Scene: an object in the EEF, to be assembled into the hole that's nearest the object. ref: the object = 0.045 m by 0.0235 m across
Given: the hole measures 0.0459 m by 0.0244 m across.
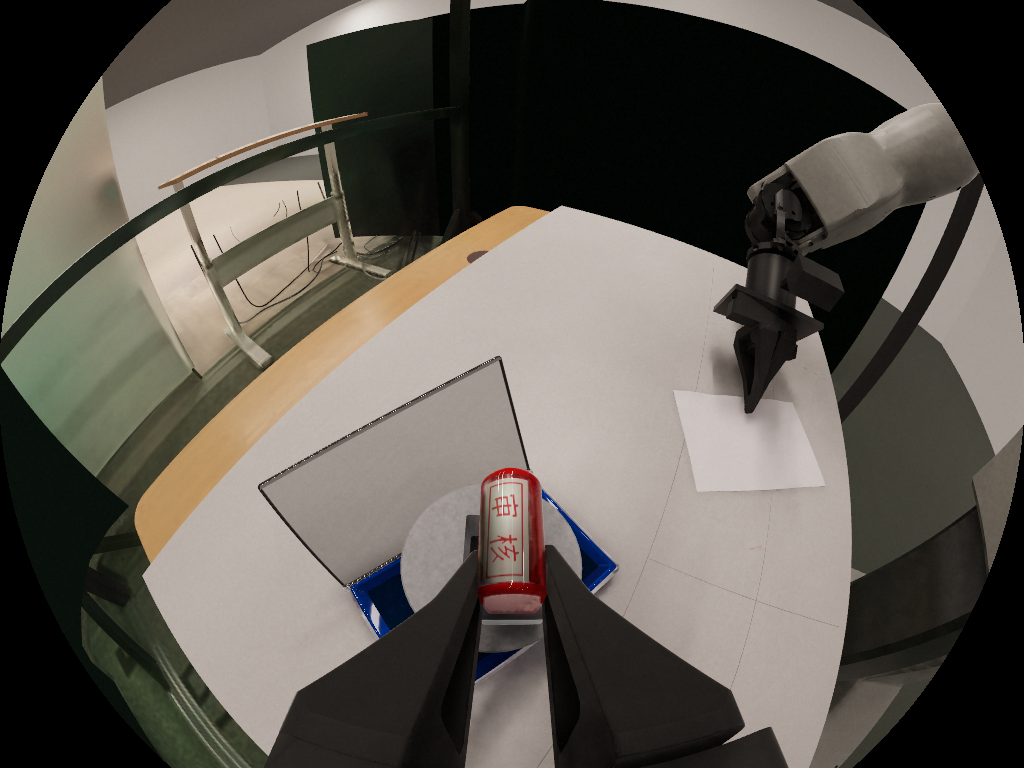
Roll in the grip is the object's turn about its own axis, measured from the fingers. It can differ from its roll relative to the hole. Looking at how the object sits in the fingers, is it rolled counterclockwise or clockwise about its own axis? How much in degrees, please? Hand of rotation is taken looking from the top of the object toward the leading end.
1° counterclockwise
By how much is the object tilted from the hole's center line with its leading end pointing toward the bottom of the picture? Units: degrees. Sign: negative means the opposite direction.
2
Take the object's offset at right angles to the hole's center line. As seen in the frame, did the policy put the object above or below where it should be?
Below
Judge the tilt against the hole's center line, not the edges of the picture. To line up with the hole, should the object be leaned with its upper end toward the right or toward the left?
Its upper end should be leaned toward the right.
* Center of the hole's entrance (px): (490,562)
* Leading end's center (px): (511,572)
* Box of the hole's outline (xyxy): [459, 514, 519, 614]
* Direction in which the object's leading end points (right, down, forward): [-0.01, 0.71, 0.71]
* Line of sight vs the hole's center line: 14°
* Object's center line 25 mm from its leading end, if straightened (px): (513,557)
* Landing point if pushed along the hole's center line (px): (510,576)
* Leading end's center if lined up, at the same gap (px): (490,558)
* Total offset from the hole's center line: 10.4 mm
